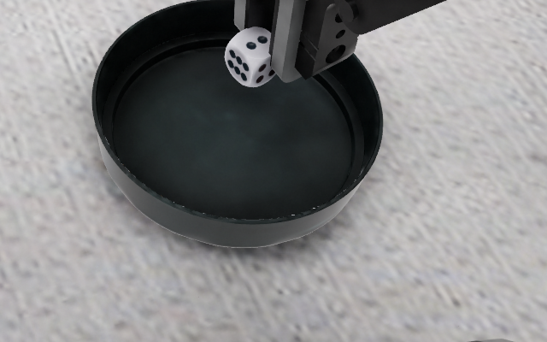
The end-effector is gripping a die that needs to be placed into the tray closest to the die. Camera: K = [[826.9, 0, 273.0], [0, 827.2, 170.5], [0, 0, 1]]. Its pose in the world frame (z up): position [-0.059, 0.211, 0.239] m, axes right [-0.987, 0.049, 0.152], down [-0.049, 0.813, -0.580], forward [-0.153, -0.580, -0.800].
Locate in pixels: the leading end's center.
[251, 70]
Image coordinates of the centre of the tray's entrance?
[241, 99]
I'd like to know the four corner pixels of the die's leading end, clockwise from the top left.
[222, 66], [253, 50], [279, 75], [248, 92]
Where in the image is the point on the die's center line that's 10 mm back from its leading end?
[256, 46]
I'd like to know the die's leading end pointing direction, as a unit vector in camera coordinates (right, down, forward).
[-0.16, 0.57, 0.81]
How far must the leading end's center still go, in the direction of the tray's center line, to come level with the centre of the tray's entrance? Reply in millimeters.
3.6 mm
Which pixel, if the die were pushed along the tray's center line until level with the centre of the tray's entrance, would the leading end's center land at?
[249, 79]
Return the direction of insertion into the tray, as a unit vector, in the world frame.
[0.00, 0.00, -1.00]
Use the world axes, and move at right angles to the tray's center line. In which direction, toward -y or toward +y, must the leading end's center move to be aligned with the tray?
+y
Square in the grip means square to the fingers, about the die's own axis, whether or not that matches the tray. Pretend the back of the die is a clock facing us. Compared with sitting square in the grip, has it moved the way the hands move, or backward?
It has moved backward, 5.8°.
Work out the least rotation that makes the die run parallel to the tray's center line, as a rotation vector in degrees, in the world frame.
[1, 0, 0]
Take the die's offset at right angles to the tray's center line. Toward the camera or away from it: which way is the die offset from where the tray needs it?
Away
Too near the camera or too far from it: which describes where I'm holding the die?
Too far from it.
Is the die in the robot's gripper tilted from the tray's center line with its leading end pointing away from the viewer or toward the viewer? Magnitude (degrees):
Away, 0.7 degrees
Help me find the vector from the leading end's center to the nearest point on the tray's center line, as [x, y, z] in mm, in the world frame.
[2.5, 7.5, 0.0]
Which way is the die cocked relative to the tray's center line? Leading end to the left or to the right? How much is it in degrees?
Left, 0.4 degrees
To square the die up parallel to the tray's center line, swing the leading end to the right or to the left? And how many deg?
Right, 0.4 degrees
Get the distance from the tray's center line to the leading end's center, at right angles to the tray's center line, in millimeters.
8.0 mm
